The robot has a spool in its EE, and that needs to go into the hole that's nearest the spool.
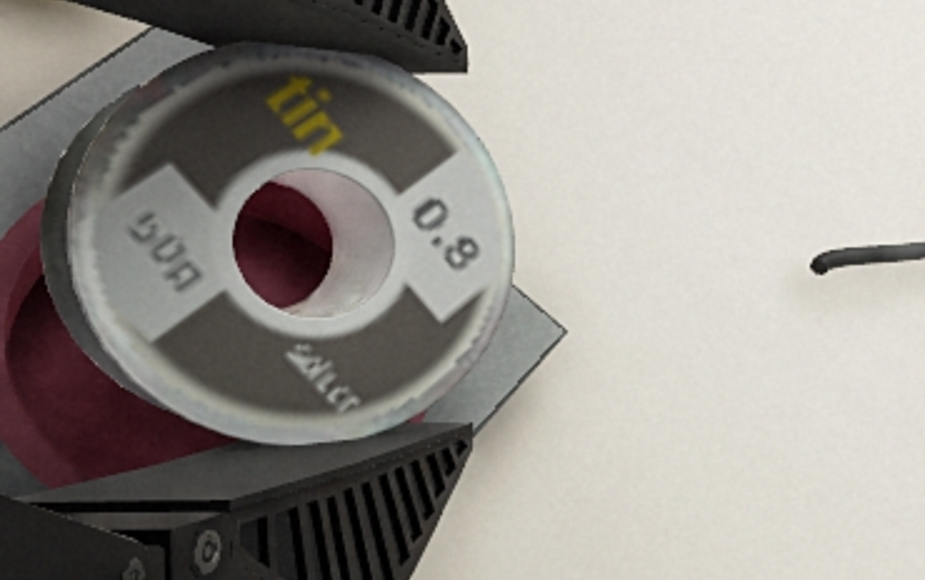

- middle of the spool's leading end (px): x=261, y=245
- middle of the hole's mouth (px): x=225, y=336
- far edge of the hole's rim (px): x=293, y=185
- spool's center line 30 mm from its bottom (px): x=316, y=247
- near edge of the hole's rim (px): x=148, y=508
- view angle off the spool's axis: 13°
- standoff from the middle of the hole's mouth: 16.4 mm
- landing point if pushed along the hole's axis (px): x=247, y=276
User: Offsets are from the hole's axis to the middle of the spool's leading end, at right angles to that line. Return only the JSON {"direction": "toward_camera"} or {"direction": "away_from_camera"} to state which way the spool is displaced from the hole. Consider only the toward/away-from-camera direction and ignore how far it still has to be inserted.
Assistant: {"direction": "away_from_camera"}
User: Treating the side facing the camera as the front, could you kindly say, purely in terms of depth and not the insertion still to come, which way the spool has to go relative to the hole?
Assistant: Toward the front
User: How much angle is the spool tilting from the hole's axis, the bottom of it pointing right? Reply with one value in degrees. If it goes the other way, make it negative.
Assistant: -12
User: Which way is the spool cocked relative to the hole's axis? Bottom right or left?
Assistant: left
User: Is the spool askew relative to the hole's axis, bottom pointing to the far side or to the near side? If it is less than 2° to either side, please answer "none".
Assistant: far side
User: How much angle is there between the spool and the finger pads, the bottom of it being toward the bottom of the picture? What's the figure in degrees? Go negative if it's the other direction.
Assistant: -2
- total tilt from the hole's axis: 20°
